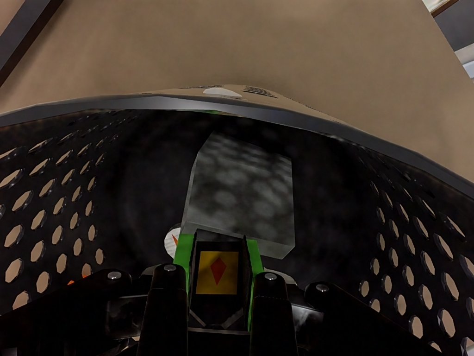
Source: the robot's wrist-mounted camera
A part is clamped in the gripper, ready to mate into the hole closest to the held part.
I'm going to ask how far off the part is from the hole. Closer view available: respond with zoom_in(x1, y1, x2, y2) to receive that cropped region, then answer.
zoom_in(150, 170, 320, 340)
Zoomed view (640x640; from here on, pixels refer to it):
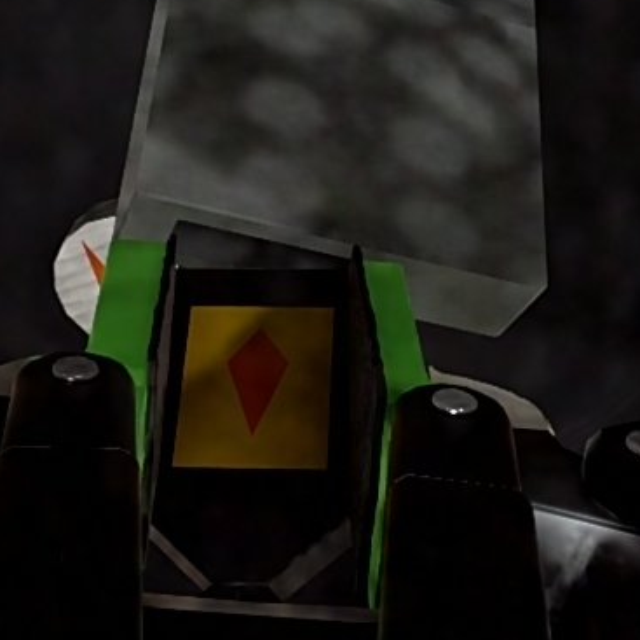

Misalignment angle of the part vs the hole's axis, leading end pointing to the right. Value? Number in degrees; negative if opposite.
-1

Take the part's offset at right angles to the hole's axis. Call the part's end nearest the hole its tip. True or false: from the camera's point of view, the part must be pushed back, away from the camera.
True

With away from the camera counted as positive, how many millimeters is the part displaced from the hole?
-10.3 mm

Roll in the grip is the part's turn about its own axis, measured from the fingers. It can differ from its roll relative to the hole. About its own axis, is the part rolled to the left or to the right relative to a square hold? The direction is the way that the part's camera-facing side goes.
Left

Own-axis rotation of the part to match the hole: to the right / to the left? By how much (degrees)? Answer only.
Right, 22°

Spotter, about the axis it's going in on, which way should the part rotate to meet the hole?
Clockwise

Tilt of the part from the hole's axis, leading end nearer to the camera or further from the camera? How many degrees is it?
Further, 1°

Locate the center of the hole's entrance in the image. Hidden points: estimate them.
x=275, y=259

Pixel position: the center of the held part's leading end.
x=268, y=282

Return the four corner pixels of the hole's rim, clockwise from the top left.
x=177, y=218, x=389, y=268, x=366, y=296, x=162, y=250

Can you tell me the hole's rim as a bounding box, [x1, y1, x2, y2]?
[162, 218, 389, 296]

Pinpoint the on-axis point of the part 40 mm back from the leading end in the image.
x=244, y=580

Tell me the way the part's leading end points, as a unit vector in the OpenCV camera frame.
[0.04, -0.76, 0.65]

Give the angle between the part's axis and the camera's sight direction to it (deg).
60°

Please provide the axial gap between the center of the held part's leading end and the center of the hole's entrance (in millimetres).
9.6 mm

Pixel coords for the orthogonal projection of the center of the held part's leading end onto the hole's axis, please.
x=269, y=318

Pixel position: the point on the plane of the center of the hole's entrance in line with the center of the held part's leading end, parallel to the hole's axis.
x=274, y=222
